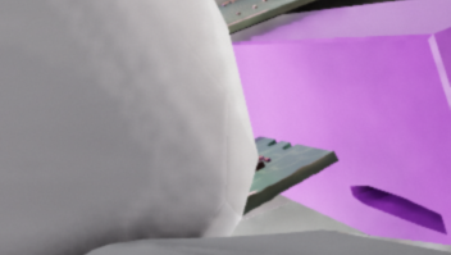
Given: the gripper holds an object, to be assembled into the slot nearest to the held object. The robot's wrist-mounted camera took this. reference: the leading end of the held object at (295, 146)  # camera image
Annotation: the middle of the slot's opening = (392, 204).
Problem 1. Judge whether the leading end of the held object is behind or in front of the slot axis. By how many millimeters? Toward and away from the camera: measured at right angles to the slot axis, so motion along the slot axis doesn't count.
4 mm in front
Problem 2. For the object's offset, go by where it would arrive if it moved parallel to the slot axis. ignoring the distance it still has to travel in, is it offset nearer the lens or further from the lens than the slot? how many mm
nearer the lens, 4 mm
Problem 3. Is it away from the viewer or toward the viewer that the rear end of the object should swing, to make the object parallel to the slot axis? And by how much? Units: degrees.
0°
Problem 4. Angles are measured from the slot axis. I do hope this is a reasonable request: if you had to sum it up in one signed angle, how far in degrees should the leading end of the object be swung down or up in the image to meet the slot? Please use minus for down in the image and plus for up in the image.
-9°
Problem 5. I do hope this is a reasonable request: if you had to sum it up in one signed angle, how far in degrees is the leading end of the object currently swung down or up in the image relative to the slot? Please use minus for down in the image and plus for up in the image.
+9°
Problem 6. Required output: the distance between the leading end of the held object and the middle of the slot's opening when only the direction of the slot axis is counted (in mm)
12
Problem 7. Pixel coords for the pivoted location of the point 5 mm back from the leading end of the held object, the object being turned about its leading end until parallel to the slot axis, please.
(266, 157)
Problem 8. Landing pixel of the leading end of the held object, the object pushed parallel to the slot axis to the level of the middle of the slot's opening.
(363, 120)
